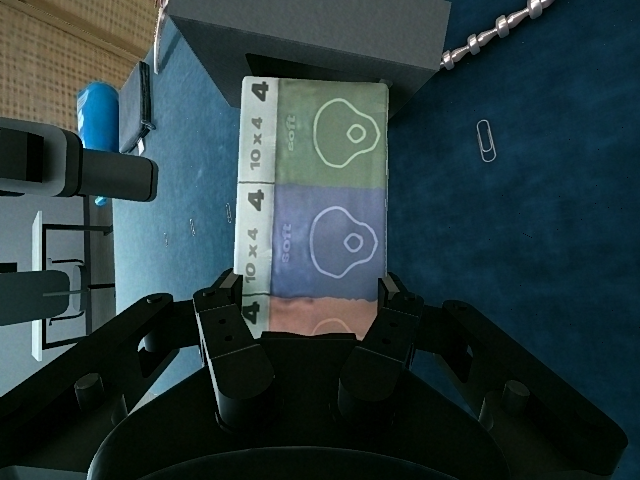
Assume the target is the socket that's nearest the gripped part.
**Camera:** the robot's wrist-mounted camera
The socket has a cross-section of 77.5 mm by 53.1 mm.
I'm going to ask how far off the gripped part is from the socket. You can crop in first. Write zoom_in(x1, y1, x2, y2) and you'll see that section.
zoom_in(190, 0, 580, 390)
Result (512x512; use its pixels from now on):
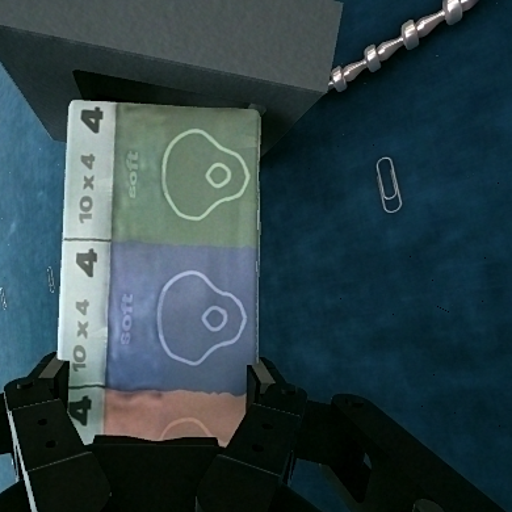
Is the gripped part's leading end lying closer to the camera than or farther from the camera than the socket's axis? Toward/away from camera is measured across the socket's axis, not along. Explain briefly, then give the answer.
Leading end at [164, 135], socket at [167, 118]
Gap along the axis ≈ 9.7 mm
Pushed straight in, it lands at [167, 113]
Its miss has a component of 4.9 px closer to the camera
Scale that way ≈ 1.0 px/mm
Offset = 4.9 / 1.0 = 4.9 mm
Answer: closer
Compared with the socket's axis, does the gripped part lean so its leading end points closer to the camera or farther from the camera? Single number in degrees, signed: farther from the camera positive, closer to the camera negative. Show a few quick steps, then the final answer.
If it were straight, the gripped part would be seen about 69° from end-on
It's seen about 61° from end-on
Its back end leans 69 - 61 = 8° closer to the camera, so its leading end points farther from the camera
Answer: +8
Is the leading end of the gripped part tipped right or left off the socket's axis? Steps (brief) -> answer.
Leading end at [164, 135]
50 mm back along its center line: [160, 245]
If it were straight, that would be at [149, 247]
The difference has a component of 11.3 px right
At about 2.21 px/mm, that's 11.3 / 2.21 = 5.1 mm
Its back end leans asin(5.1 / 50) = 6° that way, so its leading end points left
Answer: left
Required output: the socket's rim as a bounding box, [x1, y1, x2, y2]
[70, 67, 268, 152]
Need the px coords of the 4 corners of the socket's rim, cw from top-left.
[70, 67], [268, 107], [234, 152], [91, 126]
